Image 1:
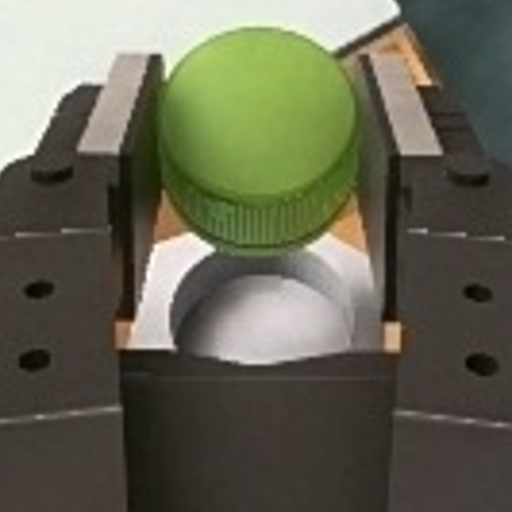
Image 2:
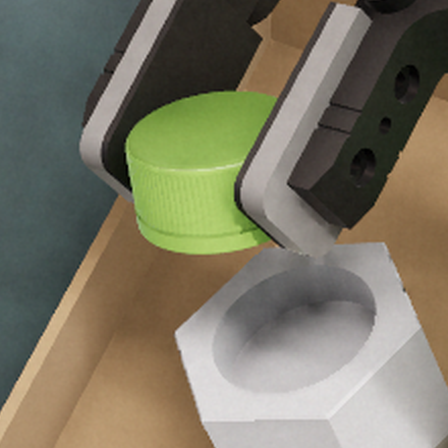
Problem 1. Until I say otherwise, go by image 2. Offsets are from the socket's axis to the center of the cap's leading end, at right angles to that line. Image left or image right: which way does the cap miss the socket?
Image left
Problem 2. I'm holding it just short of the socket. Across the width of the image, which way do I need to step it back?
To the right.
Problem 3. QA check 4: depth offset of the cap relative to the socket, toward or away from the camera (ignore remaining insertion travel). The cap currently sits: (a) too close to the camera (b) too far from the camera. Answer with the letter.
a
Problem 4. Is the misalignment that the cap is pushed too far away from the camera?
No
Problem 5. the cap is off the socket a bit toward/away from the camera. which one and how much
toward, 1 mm
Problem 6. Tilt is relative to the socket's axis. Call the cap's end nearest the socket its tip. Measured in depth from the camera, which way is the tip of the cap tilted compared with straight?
Toward the camera
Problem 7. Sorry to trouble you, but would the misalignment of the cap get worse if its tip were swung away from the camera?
No
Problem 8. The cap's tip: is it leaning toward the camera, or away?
toward
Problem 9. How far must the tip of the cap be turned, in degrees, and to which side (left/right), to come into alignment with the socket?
14 degrees, right
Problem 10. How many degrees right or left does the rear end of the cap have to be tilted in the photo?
14° left.
